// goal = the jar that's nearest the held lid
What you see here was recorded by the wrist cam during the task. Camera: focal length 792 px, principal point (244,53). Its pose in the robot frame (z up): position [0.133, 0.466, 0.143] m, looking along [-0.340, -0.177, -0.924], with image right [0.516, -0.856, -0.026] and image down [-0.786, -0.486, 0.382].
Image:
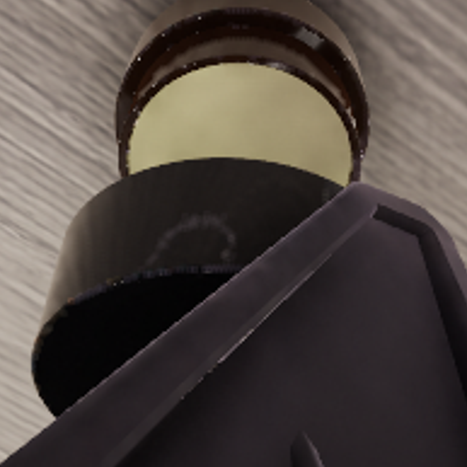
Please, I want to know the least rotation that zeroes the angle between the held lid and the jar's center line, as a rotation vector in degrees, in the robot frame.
[-7, 13, 0]
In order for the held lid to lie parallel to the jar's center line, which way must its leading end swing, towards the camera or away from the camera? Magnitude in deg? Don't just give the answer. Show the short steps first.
If it were straight, the held lid would be seen about 38° from end-on
It's seen about 54° from end-on
Its tail end leans 54 - 38 = 16° away from the camera, so its leading end points towards the camera
Final answer: 16° away
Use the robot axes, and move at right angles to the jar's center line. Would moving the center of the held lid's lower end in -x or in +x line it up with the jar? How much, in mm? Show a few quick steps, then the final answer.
Move right ≈ 0.0 mm, along [0.47, -0.88, 0.00]
Move away from the camera ≈ -0.1 mm, along [-0.88, -0.47, 0.00]
x: 0.0 × 0.47 + -0.1 × -0.88 = 0.1 mm
Final answer: 0.1 mm +x
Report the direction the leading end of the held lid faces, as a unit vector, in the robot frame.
[0.23, 0.12, -0.97]
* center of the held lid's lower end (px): (232,278)
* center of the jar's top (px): (239,167)
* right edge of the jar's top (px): (362,174)
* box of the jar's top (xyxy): [118, 55, 361, 266]
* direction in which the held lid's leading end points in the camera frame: [0.04, -0.61, 0.79]
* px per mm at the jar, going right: 6.1
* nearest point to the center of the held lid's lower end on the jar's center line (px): (232,278)
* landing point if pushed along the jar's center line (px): (239,167)
